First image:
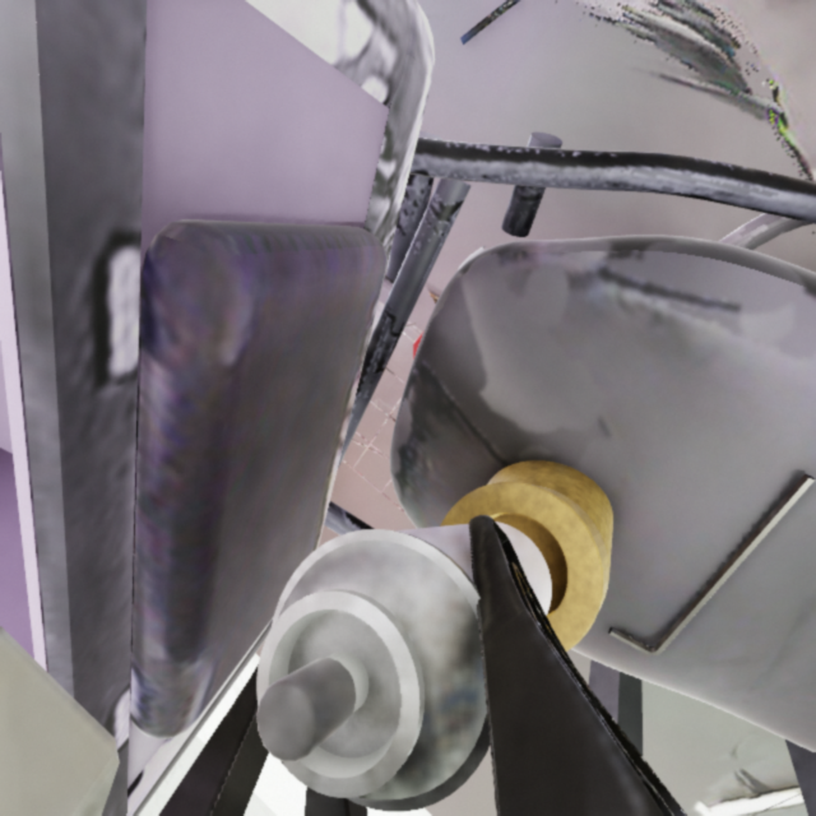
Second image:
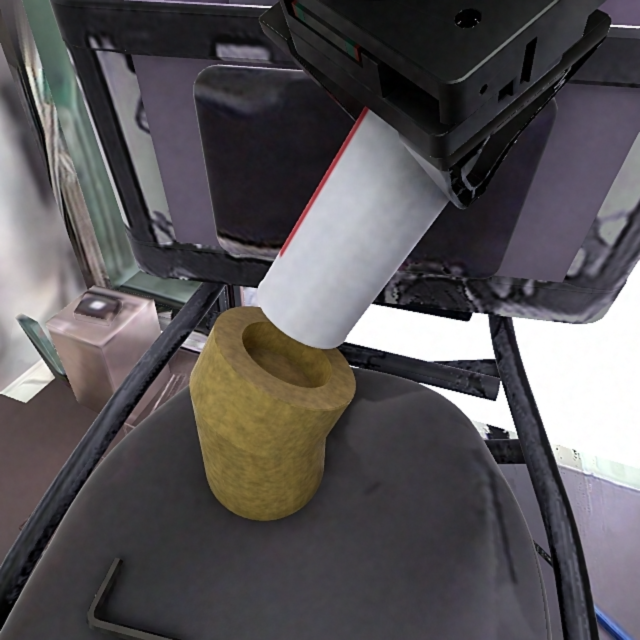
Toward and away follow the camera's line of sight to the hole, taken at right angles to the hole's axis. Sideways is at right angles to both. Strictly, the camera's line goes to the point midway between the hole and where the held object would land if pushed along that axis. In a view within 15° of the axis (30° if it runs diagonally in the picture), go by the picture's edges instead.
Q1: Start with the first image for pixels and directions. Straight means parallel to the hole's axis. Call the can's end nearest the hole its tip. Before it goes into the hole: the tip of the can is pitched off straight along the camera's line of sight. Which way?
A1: Away from the lens
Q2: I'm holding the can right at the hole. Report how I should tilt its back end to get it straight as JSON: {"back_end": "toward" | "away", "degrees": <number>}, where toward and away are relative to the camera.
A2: {"back_end": "away", "degrees": 5}
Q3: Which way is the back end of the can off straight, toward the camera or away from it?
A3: Toward the camera, by 5°.
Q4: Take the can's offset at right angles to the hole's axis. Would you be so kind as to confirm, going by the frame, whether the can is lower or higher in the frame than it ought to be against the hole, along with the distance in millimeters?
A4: Lower, 1 mm
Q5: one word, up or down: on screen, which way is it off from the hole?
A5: down
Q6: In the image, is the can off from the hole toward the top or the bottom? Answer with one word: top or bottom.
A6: bottom
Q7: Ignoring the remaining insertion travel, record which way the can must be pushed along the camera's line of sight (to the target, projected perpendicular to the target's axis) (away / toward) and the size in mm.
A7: Toward, 4 mm
